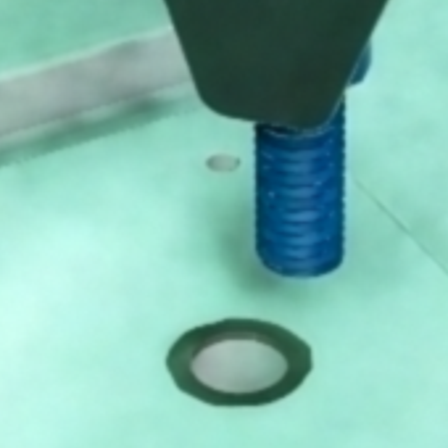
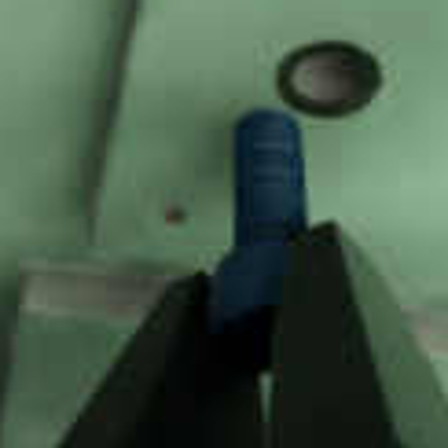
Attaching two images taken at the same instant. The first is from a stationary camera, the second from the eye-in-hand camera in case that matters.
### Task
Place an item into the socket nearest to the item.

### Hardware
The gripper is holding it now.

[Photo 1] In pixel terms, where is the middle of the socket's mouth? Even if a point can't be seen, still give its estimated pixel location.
[239, 361]

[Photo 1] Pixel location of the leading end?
[299, 253]

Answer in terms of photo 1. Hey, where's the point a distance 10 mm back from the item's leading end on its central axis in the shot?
[299, 159]

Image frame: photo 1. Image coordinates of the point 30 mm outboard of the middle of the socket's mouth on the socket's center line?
[236, 78]

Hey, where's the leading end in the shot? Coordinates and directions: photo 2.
[267, 131]

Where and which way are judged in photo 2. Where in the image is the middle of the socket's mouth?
[328, 80]

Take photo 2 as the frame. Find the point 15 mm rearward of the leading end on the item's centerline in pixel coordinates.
[271, 236]

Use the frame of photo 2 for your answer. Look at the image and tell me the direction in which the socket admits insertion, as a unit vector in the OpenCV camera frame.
[-0.02, -0.68, 0.73]

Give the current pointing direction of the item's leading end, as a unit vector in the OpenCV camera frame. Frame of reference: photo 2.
[-0.02, -0.69, 0.72]

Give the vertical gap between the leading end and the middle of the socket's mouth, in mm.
8.1 mm

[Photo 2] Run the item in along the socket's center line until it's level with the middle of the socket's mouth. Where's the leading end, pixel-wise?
[265, 83]

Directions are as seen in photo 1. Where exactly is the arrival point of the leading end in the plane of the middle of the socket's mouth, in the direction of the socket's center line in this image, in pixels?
[299, 325]

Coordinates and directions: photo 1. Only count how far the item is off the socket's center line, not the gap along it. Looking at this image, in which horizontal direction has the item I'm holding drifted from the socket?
To the right.

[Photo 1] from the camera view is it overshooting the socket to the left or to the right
to the right
